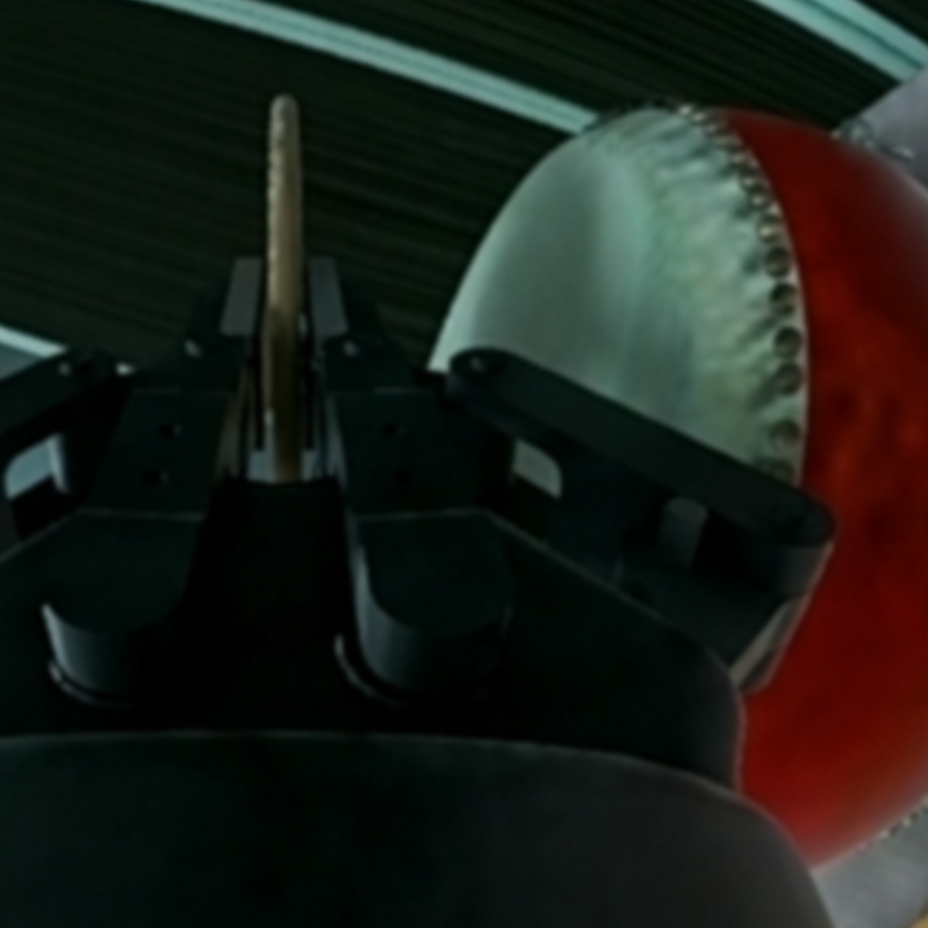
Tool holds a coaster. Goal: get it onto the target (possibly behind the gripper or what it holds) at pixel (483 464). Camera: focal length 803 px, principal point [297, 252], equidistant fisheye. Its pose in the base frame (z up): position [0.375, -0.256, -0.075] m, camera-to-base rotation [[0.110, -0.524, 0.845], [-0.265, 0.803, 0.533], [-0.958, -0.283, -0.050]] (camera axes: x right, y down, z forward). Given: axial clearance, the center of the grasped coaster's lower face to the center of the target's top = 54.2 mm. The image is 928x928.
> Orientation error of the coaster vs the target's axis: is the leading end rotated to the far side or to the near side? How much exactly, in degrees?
Near side, 5.0 degrees
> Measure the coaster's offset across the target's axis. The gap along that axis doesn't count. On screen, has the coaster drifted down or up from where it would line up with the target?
Up
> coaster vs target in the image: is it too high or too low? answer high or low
high
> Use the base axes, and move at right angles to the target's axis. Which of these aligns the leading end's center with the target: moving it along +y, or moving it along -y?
+y
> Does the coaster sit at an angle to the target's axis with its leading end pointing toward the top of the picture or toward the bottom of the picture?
Up
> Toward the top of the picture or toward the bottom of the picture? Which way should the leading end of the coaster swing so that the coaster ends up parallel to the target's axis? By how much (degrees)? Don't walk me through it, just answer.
Down, 16.1 degrees
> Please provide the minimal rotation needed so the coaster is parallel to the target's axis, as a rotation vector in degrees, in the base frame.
[15, 7, 0]
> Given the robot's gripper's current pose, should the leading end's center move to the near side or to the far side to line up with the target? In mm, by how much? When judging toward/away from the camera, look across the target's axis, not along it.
Unclear from this view: probably between 4.0 mm to the near side and 7.0 mm to the far side. I'd look again from closer, or from another side.
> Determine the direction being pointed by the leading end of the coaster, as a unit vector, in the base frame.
[0.13, -0.26, -0.96]
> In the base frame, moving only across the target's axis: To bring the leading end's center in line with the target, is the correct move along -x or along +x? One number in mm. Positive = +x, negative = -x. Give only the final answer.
0.5
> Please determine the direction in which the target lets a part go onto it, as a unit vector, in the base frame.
[0.00, 0.00, -1.00]
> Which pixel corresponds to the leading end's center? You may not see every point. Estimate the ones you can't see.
[296, 406]
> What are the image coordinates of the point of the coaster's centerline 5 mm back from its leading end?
[276, 406]
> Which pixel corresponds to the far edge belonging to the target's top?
[404, 443]
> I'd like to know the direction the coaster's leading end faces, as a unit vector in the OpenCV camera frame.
[1.00, -0.01, 0.02]
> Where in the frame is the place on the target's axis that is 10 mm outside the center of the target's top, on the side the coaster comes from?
[450, 456]
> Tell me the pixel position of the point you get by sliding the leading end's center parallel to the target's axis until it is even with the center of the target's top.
[489, 457]
